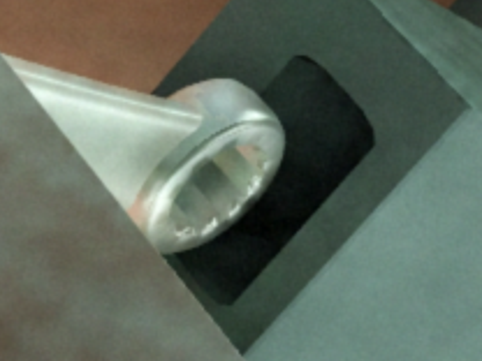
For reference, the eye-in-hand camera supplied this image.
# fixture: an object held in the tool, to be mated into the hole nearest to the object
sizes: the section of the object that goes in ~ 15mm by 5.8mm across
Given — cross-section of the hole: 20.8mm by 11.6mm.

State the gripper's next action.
Swing the object's back end 5 degrees further from the camera, pivoting on its leading end. Then slide it straight in.

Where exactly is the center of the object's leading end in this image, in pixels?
x=241, y=178

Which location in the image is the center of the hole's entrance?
x=262, y=179

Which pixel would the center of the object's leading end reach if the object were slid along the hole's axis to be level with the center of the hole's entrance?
x=252, y=181

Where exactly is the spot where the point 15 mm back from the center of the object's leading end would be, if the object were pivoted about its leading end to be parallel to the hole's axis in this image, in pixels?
x=135, y=144
